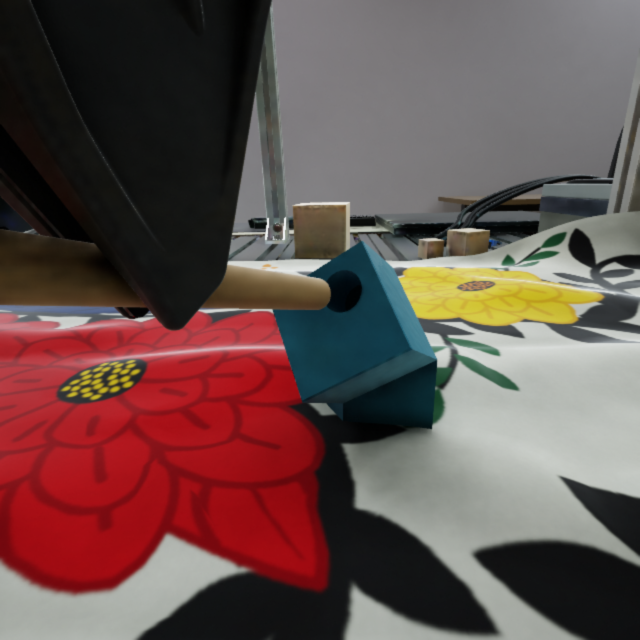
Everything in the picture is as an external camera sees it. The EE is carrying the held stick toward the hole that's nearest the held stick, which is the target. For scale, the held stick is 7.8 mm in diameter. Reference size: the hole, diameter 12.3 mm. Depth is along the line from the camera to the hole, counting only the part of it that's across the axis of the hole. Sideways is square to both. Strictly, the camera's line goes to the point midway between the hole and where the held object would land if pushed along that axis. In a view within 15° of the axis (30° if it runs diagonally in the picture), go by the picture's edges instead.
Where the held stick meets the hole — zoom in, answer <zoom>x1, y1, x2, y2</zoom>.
<zoom>260, 210, 430, 380</zoom>
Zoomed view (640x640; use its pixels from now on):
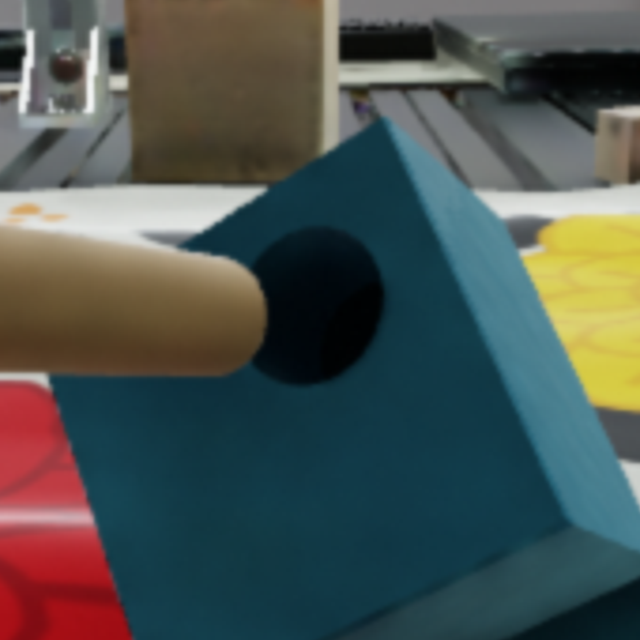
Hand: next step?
Tilt the held stick's tail end 10° toward the top of the picture and 5° away from the viewer, pivoting on its leading end. Shift the held stick 3.6 mm toward the top of the picture and 3.4 mm away from the viewer. Then push it straight in.
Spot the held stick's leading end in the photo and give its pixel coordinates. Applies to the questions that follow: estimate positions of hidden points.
[218, 317]
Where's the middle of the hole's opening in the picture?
[307, 305]
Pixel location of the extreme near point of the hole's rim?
[373, 338]
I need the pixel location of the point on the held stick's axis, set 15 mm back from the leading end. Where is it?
[86, 306]
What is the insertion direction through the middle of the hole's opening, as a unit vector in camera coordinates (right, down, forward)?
[0.49, 0.19, 0.85]
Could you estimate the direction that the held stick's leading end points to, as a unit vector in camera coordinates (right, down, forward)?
[0.50, -0.01, 0.87]
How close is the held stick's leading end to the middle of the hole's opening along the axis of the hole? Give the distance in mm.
15.2 mm
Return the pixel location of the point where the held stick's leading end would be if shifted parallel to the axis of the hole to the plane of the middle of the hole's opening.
[320, 366]
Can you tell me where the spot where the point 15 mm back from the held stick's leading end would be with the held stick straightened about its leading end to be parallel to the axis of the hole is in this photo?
[87, 253]
